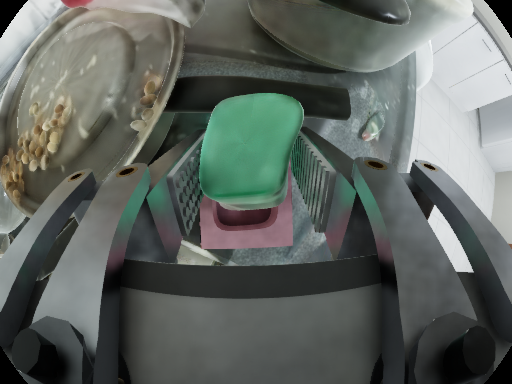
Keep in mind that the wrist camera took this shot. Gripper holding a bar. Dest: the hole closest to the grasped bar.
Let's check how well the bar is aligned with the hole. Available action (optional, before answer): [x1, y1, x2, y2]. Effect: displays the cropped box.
[140, 60, 360, 280]
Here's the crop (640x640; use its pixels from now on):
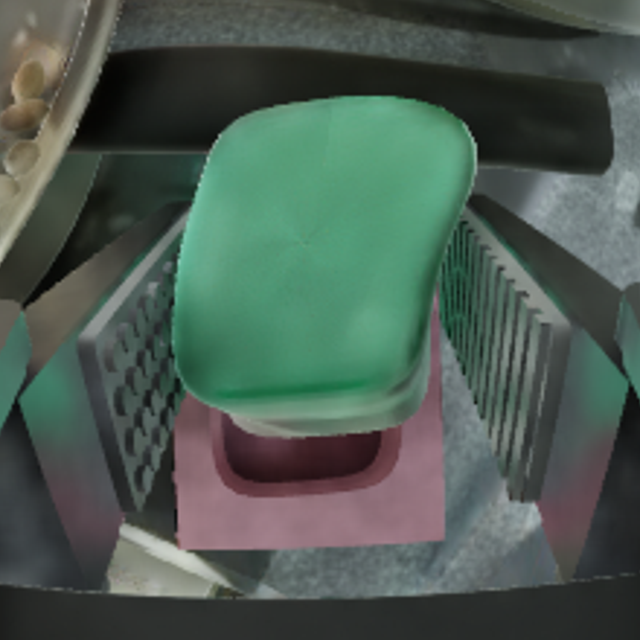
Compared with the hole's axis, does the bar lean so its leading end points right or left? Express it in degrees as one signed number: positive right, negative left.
5.1
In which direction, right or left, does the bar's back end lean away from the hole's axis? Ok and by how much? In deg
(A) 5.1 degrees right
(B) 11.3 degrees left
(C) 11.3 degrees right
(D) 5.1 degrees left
D
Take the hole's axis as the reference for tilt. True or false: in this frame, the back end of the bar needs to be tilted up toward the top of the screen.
False
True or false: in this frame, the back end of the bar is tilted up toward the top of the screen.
True
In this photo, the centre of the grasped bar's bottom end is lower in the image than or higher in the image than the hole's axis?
higher
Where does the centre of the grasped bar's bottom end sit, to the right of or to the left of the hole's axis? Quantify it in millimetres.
right, 3 mm
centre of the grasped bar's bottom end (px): (326, 315)
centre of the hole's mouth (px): (308, 383)
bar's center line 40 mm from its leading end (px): (322, 246)
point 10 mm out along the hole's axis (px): (310, 381)
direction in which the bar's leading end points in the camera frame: [-0.01, 0.11, 0.99]
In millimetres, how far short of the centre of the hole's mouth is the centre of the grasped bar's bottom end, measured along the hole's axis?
Hard to tell when looking along the axis: probably 14 to 28 mm. A side view would help.
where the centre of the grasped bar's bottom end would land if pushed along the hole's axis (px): (319, 328)
